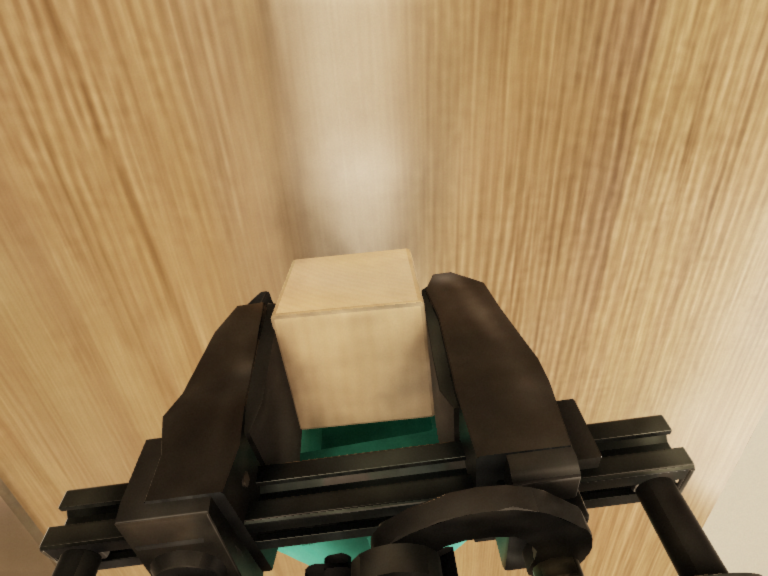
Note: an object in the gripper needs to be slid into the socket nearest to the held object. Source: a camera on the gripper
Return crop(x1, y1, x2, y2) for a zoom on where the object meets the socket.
crop(240, 270, 540, 570)
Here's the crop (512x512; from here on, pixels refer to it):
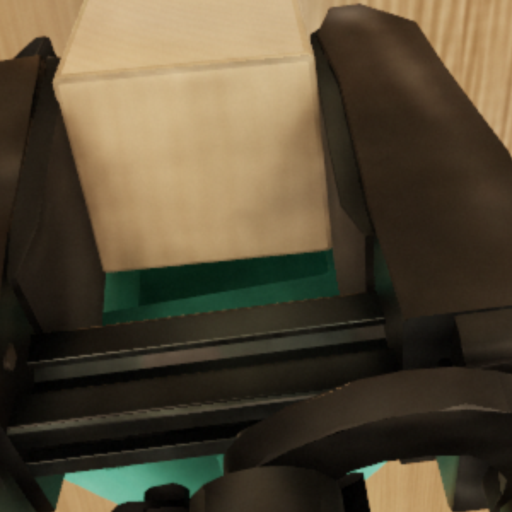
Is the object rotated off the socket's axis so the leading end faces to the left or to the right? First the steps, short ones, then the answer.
Leading end at [217, 196]
30 mm back along its center line: [189, 9]
If it were straight, that would be at [170, 24]
The difference has a component of 22.7 px to the right
At about 7.72 px/mm, that's 22.7 / 7.72 = 2.9 mm
Its back end leans asin(2.9 / 30) = 6° that way, so its leading end points to the left
Answer: left
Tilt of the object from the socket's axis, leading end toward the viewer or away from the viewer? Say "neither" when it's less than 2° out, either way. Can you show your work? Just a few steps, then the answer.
Leading end at [217, 196]
30 mm back along its center line: [189, 9]
If it were straight, that would be at [170, 24]
The difference has a component of 11.4 px away from the viewer
At about 3.69 px/mm, that's 11.4 / 3.69 = 3.1 mm
Its back end leans asin(3.1 / 30) = 6° that way, so its leading end points toward the viewer
Answer: toward
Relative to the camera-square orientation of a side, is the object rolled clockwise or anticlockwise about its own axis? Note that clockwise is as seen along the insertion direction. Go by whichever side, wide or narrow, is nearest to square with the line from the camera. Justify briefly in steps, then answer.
Across its leading end, its midline runs from [113, 206] to [322, 185]
Square to the camera, that would run from [112, 213] to [320, 179]
So it's rolled about 6° clockwise
Answer: clockwise
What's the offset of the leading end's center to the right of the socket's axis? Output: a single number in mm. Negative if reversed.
1.7
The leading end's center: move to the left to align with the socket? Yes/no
yes
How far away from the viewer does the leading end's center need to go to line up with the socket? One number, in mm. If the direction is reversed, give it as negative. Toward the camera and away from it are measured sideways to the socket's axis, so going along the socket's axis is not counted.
1.7
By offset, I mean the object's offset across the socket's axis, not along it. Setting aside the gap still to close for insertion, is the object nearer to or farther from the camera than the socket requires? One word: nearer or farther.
nearer
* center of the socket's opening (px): [210, 213]
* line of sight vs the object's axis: 54°
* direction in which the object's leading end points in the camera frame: [0.11, 0.91, 0.41]
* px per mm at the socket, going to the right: 6.6
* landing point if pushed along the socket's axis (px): [223, 217]
